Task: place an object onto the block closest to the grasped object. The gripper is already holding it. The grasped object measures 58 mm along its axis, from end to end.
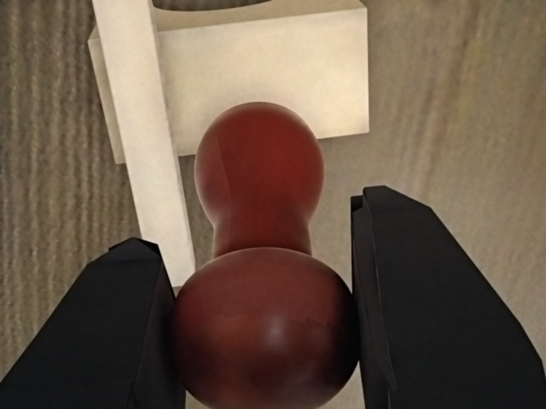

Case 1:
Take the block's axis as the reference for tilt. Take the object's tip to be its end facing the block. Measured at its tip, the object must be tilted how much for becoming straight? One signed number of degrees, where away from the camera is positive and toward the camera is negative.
+8°
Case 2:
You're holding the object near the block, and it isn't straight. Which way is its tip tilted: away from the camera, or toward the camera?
toward
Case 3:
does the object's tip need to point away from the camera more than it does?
yes
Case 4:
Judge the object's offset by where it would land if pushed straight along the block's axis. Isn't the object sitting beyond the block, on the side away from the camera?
Yes
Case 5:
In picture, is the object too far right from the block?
No
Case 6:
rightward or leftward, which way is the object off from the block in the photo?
leftward
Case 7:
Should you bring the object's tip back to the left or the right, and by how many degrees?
The left, 6°
